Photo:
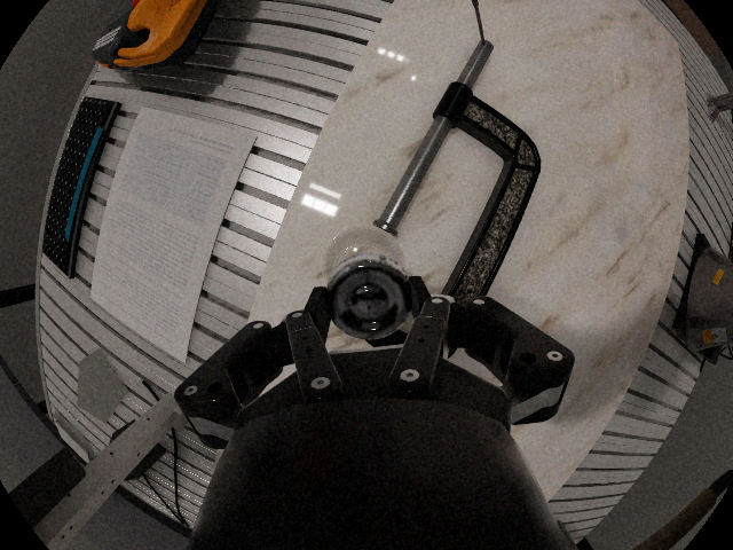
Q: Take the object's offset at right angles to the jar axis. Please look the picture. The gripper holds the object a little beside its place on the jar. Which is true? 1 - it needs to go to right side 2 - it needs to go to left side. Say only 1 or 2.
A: 2
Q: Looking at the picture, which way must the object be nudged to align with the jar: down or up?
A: Up
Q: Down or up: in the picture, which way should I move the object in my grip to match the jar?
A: up
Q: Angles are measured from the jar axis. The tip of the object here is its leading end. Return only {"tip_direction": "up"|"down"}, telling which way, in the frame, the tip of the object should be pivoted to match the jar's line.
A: {"tip_direction": "down"}
